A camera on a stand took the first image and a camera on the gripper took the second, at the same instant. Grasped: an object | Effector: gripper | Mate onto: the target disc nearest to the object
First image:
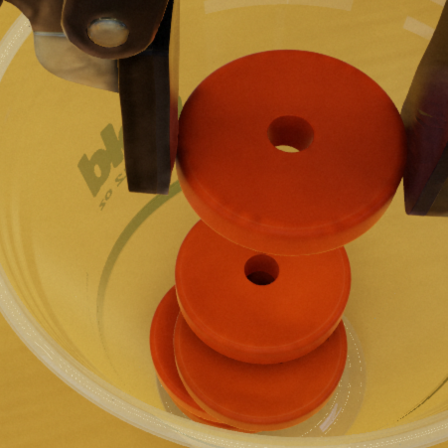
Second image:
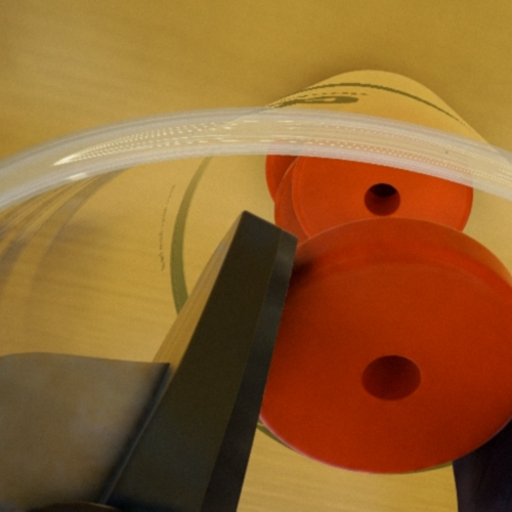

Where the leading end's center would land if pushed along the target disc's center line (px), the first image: (271, 264)
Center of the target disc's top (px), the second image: (382, 200)
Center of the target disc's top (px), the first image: (261, 269)
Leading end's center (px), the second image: (388, 331)
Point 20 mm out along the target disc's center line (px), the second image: (378, 250)
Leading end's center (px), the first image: (284, 163)
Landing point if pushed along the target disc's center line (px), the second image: (394, 200)
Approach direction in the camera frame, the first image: [0.16, 0.45, 0.88]
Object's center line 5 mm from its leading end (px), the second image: (390, 356)
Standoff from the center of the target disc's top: 42 mm

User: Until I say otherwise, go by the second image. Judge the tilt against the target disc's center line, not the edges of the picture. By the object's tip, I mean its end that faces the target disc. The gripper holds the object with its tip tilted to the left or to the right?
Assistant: The tip is tilted to the left.

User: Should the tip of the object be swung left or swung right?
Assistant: It should be swung right.
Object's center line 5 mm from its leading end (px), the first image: (287, 147)

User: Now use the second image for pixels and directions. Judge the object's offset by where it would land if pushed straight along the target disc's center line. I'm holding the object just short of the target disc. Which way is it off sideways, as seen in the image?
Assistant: Right.

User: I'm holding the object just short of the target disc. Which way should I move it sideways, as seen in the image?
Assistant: Left.
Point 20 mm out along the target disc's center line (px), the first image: (265, 227)

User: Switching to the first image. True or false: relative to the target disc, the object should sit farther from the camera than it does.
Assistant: False
